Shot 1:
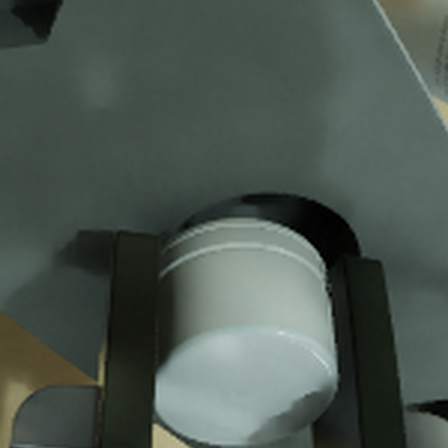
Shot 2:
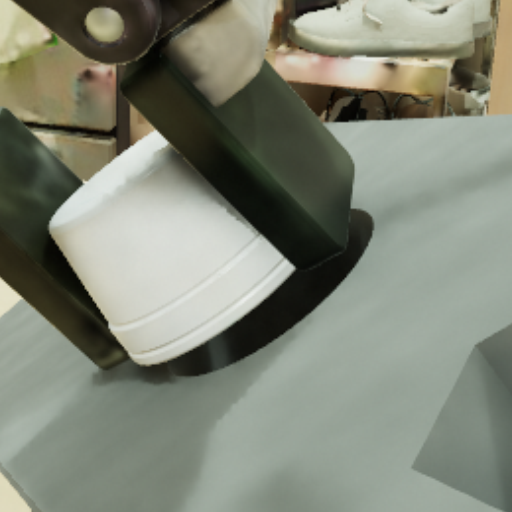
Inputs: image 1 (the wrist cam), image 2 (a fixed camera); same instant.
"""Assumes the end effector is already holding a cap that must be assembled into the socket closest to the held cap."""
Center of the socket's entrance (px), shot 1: (260, 271)
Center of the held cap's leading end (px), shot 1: (234, 290)
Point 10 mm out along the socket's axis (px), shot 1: (265, 314)
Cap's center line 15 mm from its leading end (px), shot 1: (240, 355)
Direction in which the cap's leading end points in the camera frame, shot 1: [-0.04, -0.64, 0.77]
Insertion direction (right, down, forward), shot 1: [-0.05, -0.69, 0.73]
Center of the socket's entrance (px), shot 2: (267, 290)
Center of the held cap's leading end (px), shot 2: (225, 292)
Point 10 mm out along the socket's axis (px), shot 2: (226, 237)
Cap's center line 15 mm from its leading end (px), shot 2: (163, 210)
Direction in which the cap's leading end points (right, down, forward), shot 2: [0.59, 0.78, 0.22]
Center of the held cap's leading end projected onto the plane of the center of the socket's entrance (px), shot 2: (239, 309)
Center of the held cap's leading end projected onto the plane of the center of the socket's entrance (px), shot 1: (233, 276)

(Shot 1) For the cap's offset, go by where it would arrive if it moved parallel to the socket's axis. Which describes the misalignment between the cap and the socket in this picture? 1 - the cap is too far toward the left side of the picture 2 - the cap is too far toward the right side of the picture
1

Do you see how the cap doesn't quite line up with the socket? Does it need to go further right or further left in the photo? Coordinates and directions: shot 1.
It needs to go further right.

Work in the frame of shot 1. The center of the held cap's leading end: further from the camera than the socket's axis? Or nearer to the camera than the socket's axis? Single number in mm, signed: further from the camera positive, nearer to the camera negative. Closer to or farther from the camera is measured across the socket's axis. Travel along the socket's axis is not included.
0.5

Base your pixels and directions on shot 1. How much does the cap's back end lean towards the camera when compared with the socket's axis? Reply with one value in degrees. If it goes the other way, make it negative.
3.5

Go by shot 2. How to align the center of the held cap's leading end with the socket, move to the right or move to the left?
Right

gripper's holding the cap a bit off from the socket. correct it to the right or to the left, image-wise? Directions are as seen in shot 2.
to the right

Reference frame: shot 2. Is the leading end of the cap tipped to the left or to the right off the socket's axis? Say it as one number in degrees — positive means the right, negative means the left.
-1.0
